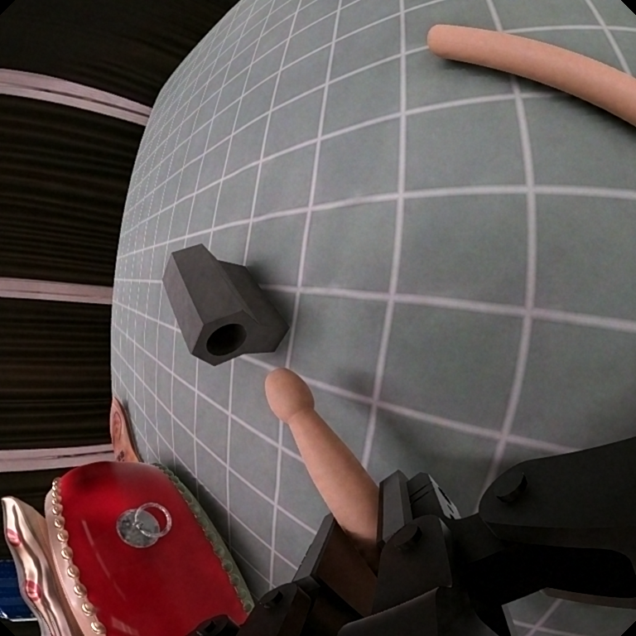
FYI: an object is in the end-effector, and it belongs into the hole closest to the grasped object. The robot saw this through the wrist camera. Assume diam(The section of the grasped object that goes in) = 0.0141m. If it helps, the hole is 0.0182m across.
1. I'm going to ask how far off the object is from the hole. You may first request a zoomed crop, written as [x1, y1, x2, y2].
[170, 240, 440, 510]
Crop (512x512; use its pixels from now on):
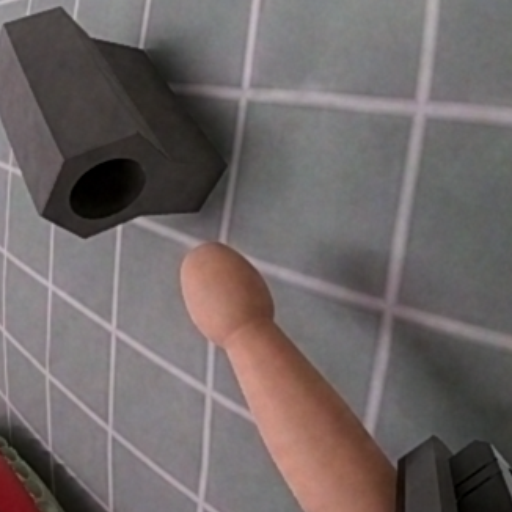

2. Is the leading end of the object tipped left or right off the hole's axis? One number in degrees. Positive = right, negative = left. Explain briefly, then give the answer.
Leading end at [199, 250]
30 mm back along its center line: [286, 393]
If it were straight, that would be at [294, 388]
The difference has a component of 9.8 px left
At about 6.32 px/mm, that's 9.8 / 6.32 = 1.6 mm
Its back end leans asin(1.6 / 30) = 3° that way, so its leading end points right
So: 3

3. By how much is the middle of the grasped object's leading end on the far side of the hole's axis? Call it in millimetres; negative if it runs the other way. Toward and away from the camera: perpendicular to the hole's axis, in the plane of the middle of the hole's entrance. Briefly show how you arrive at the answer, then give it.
Leading end at [199, 250], hole at [108, 190]
Gap along the axis ≈ 28.6 mm
Pushed straight in, it lands at [133, 146]
Its miss has a component of 24.3 px towards the camera
Scale that way ≈ 3.01 px/mm
Offset = 24.3 / 3.01 = 8.1 mm
So: -8.1

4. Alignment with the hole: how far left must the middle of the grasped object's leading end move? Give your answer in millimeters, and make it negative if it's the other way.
9.2

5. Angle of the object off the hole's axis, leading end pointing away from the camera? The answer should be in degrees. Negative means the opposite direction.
0
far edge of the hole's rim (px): [121, 210]
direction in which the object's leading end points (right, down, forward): [-0.51, -0.68, 0.53]
